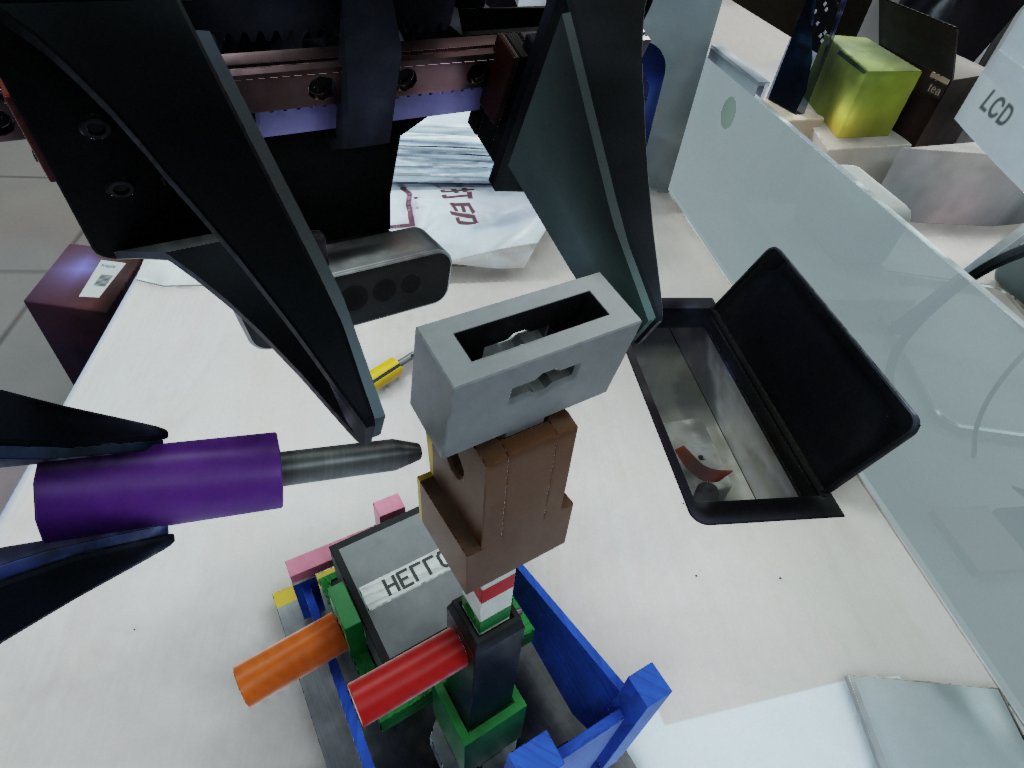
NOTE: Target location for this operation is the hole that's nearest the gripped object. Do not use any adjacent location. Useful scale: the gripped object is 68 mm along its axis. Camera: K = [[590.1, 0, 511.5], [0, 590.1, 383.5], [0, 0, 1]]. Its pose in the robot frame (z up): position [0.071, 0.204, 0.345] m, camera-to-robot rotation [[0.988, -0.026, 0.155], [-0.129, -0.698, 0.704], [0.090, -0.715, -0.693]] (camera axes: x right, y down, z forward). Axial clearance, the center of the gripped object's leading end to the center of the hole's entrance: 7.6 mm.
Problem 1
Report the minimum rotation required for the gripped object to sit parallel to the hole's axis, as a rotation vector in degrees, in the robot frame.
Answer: [5, -10, 9]
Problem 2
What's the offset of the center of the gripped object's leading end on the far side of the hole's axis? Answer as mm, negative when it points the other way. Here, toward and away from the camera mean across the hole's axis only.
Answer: -2.9
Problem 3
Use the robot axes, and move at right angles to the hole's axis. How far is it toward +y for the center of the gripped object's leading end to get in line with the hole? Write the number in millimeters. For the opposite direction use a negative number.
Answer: -2.4
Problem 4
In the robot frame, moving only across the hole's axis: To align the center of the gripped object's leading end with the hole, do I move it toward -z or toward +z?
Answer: -z
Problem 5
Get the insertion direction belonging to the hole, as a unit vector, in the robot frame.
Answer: [0.91, 0.42, 0.00]
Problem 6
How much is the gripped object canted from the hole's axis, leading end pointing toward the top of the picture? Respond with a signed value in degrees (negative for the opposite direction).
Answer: -14.0
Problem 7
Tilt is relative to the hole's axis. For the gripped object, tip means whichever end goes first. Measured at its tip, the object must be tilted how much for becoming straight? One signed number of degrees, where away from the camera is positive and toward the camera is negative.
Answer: -3.6°
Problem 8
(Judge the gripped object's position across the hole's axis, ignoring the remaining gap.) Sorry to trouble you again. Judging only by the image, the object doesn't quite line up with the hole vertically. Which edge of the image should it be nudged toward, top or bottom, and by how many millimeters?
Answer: Bottom, 5.4 mm
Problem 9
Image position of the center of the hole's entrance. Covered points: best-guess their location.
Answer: (454, 462)
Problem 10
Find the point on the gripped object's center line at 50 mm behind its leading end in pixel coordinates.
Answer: (164, 484)
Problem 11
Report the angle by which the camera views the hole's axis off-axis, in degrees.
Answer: 72.4°
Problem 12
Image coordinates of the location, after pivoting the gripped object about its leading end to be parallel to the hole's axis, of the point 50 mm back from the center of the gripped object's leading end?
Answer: (179, 547)
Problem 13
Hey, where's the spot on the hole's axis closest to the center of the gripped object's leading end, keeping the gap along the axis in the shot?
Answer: (425, 474)
